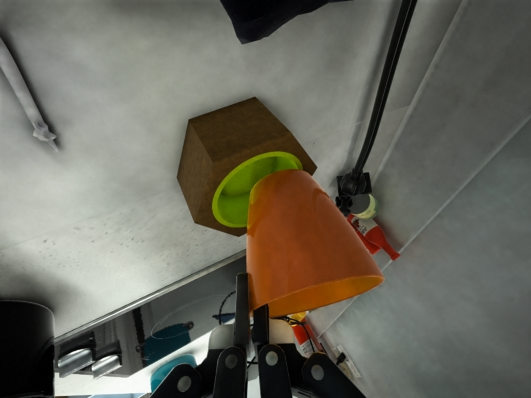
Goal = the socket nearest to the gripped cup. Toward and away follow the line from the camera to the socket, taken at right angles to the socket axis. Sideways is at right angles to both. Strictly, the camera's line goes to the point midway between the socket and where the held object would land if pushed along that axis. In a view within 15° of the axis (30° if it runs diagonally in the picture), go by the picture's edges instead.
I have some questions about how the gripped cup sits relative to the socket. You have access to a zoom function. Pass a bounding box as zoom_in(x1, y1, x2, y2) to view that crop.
zoom_in(200, 60, 470, 330)
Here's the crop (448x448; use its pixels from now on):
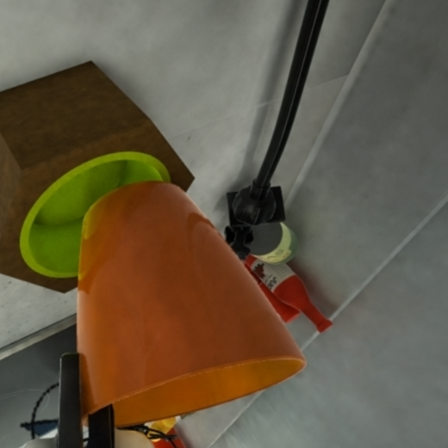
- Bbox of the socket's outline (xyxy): [28, 159, 164, 272]
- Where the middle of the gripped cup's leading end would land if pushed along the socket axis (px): (127, 205)
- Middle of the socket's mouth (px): (100, 222)

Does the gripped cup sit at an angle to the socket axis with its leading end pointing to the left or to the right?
Right

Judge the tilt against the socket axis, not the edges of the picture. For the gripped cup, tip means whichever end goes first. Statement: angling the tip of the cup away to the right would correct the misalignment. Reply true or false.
false
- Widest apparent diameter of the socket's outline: 152 px
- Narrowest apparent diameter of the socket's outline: 90 px
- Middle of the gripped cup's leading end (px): (135, 215)
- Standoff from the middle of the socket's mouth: 7.3 mm

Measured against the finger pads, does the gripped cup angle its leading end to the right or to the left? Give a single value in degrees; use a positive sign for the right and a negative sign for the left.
-9
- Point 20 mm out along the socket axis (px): (121, 252)
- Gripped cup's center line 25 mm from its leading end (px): (150, 262)
